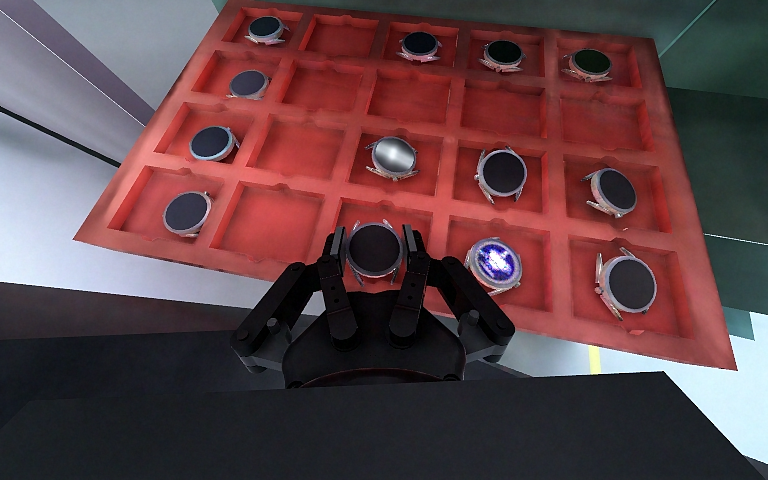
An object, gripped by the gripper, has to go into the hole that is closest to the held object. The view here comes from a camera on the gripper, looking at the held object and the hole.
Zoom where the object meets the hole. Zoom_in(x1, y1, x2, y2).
zoom_in(260, 110, 490, 340)
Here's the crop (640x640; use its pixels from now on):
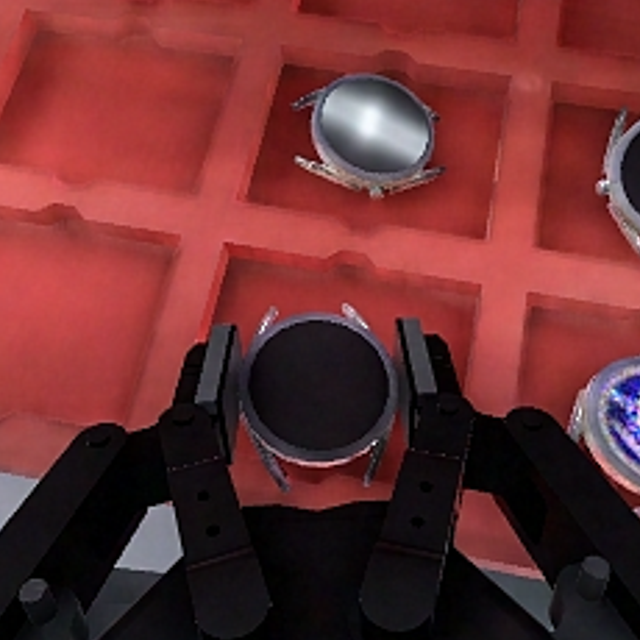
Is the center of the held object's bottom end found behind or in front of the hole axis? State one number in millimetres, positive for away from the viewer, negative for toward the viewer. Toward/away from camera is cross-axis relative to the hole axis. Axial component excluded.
-15.7
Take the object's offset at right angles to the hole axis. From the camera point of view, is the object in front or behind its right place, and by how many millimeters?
In front, 15.7 mm
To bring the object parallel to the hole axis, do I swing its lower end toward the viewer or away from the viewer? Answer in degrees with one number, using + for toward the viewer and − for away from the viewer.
-3
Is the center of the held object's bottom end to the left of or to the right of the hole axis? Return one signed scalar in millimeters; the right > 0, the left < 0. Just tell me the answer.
-5.9
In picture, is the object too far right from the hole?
No
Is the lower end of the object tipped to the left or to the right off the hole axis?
Left
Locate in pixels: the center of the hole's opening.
(330, 359)
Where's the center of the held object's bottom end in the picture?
(317, 395)
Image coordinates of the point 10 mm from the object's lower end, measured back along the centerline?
(319, 383)
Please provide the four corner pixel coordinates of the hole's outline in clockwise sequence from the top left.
(226, 229), (485, 272), (451, 510), (162, 454)
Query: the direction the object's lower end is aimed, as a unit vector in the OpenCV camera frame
[-0.10, 0.39, 0.91]
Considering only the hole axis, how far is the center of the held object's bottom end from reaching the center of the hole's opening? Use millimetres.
Unclear at this size: probably 0 to 18 mm. A closer look would settle it.
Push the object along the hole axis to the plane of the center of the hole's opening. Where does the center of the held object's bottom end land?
(320, 408)
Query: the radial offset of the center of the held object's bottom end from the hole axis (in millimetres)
16.8 mm
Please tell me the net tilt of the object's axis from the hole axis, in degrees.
8°
